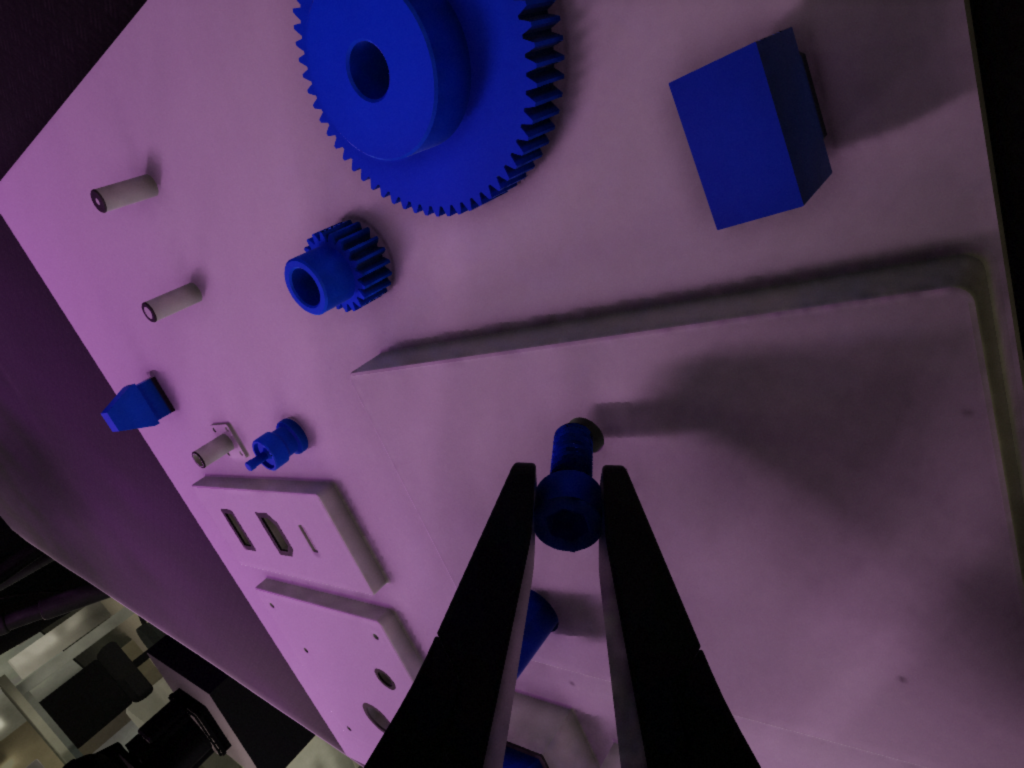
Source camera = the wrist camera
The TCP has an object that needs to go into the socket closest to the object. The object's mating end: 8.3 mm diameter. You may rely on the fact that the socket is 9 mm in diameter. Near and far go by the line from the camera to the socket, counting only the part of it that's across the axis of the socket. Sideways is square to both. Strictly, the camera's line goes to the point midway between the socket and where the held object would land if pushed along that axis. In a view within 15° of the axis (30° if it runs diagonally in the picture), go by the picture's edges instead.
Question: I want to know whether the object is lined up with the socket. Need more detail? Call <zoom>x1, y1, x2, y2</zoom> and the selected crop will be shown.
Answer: <zoom>440, 280, 690, 530</zoom>
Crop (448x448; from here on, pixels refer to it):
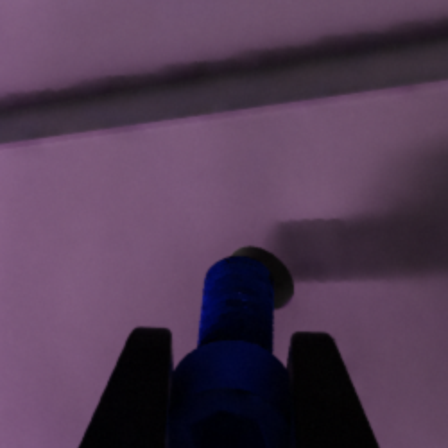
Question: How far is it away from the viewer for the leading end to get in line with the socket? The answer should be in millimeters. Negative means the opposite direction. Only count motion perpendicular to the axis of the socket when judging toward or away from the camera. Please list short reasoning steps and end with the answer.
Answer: Leading end at [239, 282], socket at [260, 278]
Gap along the axis ≈ 5.7 mm
Pushed straight in, it lands at [262, 257]
Its miss has a component of 16.7 px toward the viewer
Scale that way ≈ 5.63 px/mm
Offset = 16.7 / 5.63 = 3.0 mm
=> 3.0
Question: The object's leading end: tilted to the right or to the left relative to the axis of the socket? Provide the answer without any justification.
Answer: left
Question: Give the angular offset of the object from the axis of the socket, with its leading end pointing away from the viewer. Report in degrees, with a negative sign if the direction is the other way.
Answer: 19
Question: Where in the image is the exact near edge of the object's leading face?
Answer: [256, 257]
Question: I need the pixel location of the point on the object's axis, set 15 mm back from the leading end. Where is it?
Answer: [232, 359]
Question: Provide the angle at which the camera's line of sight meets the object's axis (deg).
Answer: 34
